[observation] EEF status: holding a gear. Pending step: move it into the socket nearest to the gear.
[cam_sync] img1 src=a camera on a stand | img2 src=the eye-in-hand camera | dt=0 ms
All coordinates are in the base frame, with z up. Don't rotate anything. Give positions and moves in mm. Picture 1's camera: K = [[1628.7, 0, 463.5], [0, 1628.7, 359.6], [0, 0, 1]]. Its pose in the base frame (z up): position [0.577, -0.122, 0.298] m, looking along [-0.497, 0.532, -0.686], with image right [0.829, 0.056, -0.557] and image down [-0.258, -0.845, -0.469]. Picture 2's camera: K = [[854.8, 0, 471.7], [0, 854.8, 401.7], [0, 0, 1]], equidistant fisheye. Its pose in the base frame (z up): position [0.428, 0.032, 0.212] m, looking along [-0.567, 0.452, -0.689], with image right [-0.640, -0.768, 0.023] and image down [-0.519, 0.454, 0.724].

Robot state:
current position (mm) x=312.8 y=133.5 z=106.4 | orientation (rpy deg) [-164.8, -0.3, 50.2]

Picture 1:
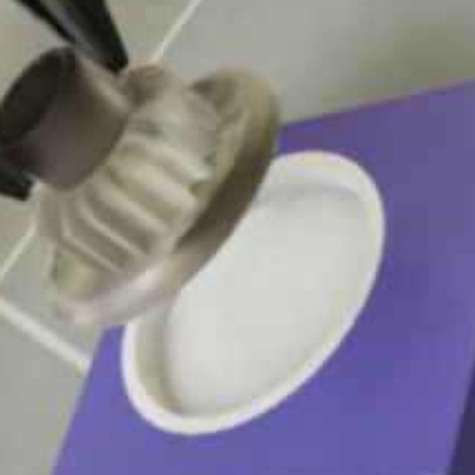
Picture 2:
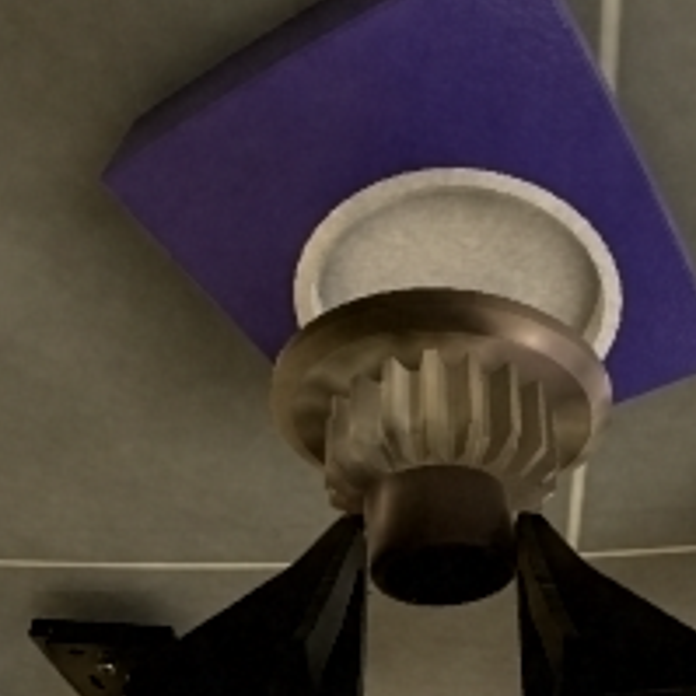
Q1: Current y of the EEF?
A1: 133.5
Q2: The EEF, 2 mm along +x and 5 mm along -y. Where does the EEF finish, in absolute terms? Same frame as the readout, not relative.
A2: x=314.8 y=128.5 z=106.4
